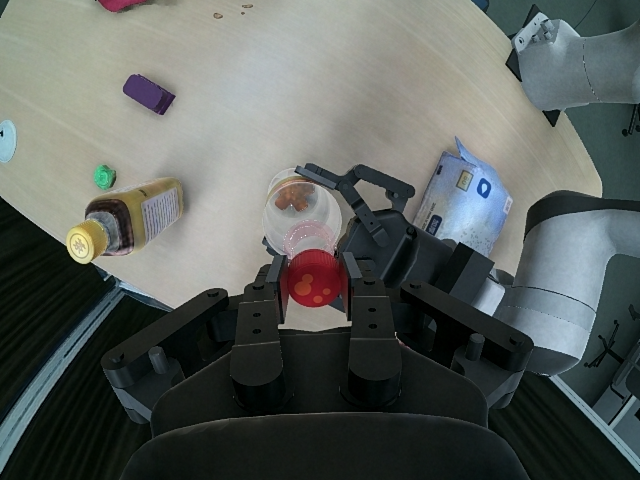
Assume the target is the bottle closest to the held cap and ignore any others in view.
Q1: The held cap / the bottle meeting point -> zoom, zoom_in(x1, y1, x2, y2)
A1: zoom_in(270, 220, 380, 330)
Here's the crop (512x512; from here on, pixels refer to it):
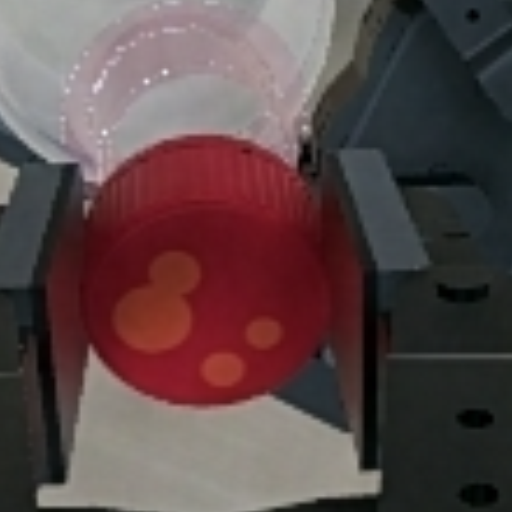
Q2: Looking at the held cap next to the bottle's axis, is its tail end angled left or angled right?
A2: Left
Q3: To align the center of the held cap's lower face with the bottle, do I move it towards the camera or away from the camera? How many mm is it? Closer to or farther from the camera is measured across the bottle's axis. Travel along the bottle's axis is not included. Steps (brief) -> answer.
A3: Leading end at (203, 241), bottle at (198, 160)
Gap along the axis ≈ 3.2 mm
Pushed straight on, it lands at (200, 231)
Its miss has a component of 67.2 px away from the camera
Scale that way ≈ 7.44 px/mm
Offset = 67.2 / 7.44 = 9.0 mm
Answer: 9.0 mm towards
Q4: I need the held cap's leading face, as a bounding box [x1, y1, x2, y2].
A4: [83, 133, 323, 341]
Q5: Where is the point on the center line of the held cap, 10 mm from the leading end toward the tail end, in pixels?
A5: (206, 284)
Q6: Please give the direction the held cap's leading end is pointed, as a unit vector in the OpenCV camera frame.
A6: [-0.05, -0.40, 0.91]
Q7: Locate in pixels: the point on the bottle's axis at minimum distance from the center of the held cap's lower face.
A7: (201, 170)
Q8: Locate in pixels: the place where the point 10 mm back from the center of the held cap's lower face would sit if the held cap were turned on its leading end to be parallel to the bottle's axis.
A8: (215, 277)
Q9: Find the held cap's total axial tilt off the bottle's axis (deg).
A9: 8
